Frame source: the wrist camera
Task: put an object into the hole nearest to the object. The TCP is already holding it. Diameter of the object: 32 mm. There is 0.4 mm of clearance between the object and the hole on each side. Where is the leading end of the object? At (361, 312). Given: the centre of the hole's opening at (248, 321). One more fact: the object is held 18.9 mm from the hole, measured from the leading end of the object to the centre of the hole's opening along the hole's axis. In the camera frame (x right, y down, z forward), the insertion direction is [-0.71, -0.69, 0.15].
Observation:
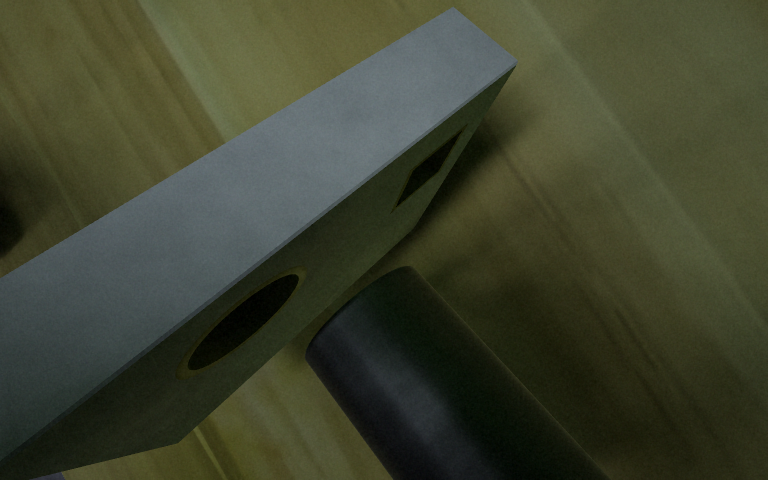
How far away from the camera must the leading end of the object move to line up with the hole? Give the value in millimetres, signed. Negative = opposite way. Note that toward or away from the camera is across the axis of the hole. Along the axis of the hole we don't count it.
11

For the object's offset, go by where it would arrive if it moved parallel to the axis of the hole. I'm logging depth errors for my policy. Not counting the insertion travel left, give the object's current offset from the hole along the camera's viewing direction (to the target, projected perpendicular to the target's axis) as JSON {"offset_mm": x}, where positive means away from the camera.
{"offset_mm": -11}

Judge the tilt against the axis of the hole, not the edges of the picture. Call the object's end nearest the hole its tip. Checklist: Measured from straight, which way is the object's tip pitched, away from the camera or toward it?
The tip is pitched 9° away from the camera.

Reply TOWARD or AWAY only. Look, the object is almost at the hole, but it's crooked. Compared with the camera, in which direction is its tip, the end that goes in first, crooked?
AWAY

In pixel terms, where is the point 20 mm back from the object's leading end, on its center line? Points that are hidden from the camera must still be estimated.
(419, 383)

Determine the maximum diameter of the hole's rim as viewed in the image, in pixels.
143

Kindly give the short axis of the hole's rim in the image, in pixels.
31

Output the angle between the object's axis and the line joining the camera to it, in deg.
77

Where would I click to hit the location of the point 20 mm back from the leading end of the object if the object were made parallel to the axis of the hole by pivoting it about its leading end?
(424, 377)

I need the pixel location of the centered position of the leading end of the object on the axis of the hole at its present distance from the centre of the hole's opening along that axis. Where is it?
(299, 377)

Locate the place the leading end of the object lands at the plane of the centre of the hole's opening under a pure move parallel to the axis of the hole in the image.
(305, 255)

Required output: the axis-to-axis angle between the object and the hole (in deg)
10
